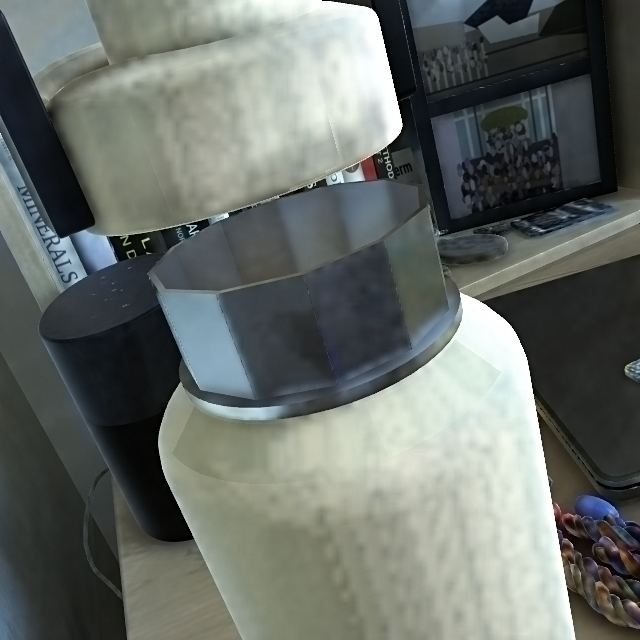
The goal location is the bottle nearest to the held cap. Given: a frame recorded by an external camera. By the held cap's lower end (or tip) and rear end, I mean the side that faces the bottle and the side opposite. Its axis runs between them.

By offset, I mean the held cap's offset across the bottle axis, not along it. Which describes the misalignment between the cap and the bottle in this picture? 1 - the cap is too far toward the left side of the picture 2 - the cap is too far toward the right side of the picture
1
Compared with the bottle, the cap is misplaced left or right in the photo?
Left
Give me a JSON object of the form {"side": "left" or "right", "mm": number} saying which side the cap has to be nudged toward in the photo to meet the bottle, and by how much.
{"side": "right", "mm": 5.2}
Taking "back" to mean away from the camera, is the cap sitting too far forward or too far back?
too far back
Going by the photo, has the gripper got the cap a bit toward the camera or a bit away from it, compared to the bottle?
A bit away from the camera, 3.2 mm.
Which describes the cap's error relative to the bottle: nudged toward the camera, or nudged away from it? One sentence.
It's nudged away from the camera.
